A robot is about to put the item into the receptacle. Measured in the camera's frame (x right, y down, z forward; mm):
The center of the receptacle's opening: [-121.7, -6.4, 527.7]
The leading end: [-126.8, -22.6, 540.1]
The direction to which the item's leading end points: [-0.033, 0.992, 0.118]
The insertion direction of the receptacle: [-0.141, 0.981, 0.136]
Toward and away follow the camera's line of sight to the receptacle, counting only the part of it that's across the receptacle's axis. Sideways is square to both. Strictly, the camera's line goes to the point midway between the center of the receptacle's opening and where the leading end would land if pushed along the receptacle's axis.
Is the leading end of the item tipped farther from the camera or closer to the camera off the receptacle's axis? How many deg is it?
closer, 2°
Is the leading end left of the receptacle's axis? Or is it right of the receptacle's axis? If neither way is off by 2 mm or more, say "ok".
left
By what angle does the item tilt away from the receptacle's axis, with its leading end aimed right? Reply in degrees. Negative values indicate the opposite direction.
6
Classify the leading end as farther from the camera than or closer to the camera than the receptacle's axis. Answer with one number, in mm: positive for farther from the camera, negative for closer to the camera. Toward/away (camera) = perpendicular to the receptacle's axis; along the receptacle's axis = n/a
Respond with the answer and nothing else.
16
